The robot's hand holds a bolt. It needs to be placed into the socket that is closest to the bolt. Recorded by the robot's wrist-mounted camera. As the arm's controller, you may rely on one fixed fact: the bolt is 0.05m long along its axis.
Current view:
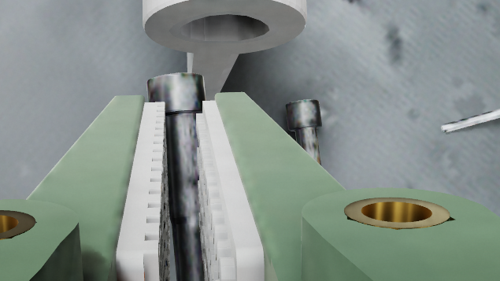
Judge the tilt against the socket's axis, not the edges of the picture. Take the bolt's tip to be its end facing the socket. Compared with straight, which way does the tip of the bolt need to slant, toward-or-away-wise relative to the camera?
Away from the camera
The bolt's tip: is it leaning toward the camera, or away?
toward
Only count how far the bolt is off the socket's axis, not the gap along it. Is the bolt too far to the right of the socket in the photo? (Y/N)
N
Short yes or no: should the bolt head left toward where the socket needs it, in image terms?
No
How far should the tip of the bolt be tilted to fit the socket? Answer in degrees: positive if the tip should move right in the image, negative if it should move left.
+4°
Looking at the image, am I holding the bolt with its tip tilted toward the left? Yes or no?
Yes
